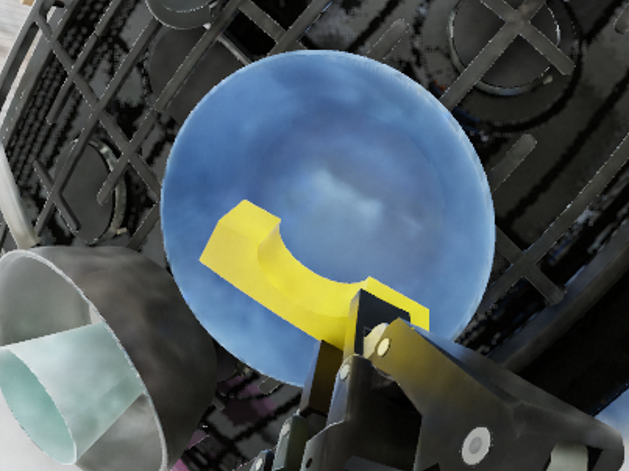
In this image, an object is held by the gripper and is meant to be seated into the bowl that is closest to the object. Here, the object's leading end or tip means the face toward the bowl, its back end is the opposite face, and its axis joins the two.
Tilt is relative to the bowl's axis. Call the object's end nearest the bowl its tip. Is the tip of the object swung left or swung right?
It's swung left.

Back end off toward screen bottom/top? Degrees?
Toward screen bottom, 10°

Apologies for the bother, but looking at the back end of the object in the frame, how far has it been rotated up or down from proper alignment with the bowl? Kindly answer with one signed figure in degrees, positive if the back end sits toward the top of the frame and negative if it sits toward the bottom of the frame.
-10°

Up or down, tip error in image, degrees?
Up 10°

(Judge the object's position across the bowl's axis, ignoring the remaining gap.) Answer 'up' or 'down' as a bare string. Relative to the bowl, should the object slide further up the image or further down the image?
up

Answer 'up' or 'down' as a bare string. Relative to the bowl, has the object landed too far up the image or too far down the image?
down

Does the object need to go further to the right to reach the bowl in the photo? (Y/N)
N
